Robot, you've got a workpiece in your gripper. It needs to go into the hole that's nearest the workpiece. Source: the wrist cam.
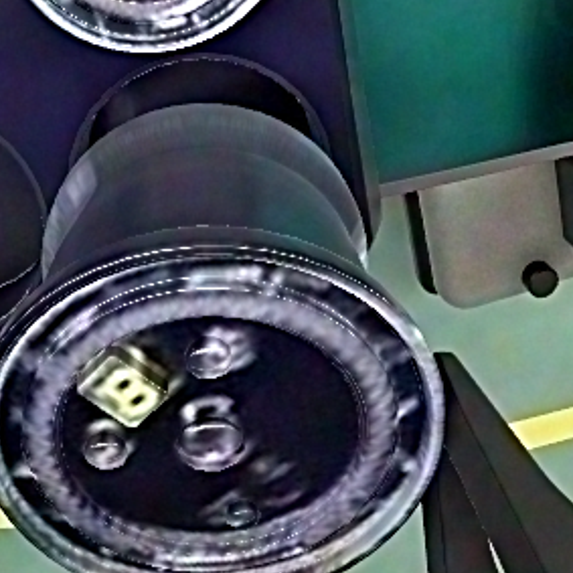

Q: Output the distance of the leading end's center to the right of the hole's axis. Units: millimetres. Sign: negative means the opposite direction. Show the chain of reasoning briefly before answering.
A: Leading end at [204, 251], hole at [200, 183]
Gap along the axis ≈ 54.6 mm
Pushed straight in, it lands at [201, 181]
Its miss has a component of 1.5 px right
Scale that way ≈ 3.47 px/mm
Offset = 1.5 / 3.47 = 0.4 mm
=> 0.4

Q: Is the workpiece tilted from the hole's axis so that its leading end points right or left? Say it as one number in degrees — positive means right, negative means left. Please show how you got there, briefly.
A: Leading end at [204, 251]
50 mm back along its center line: [208, 376]
If it were straight, that would be at [208, 359]
The difference has a component of 0.3 px left
At about 5.87 px/mm, that's 0.3 / 5.87 = 0.1 mm
Its back end leans asin(0.1 / 50) = 0° that way
=> 0

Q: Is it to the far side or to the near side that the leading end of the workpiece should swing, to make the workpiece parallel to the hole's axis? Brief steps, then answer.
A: If it were straight, the workpiece would be seen about 22° from end-on
It's seen about 26° from end-on
Its back end leans 26 - 22 = 4° to the far side, so its leading end points to the near side
=> far side
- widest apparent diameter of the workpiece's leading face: 309 px
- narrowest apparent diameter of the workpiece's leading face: 277 px
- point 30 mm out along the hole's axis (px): [201, 217]
